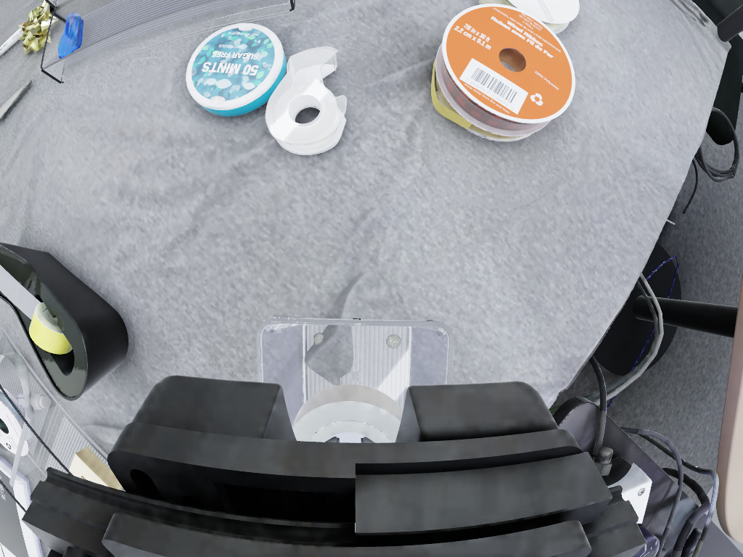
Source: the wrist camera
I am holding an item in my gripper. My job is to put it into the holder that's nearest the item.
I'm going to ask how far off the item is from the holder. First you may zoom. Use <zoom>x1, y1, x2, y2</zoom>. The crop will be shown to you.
<zoom>220, 177, 600, 557</zoom>
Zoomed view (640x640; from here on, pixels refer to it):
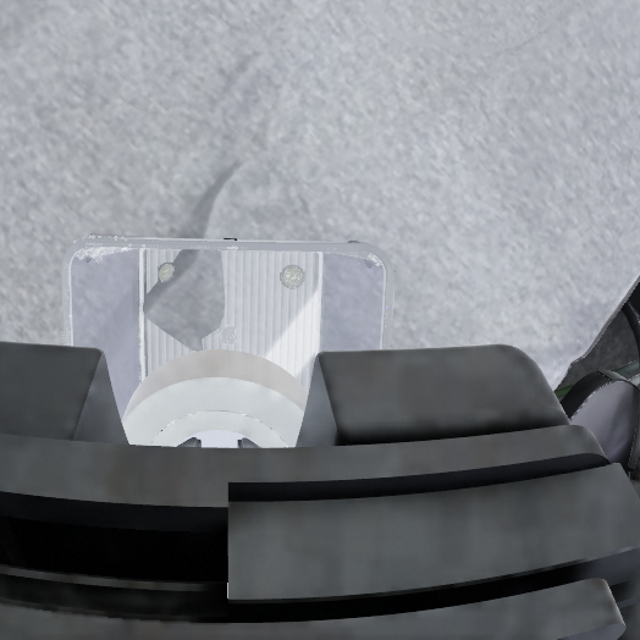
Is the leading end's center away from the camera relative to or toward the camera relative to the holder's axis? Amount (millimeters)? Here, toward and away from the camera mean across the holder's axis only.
Away, 0.5 mm
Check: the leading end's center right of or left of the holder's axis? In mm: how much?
Left, 0.2 mm
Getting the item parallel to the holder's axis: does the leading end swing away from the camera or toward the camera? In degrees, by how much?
Away, 4°
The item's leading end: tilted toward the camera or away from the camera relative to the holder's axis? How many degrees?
Toward, 4°
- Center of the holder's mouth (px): (225, 401)
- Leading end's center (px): (221, 438)
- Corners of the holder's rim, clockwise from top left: (67, 245), (387, 251), (366, 525), (83, 519)
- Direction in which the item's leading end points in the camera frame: [-0.01, -0.10, 0.99]
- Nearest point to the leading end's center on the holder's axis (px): (222, 436)
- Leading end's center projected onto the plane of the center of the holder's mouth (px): (224, 403)
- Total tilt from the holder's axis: 4°
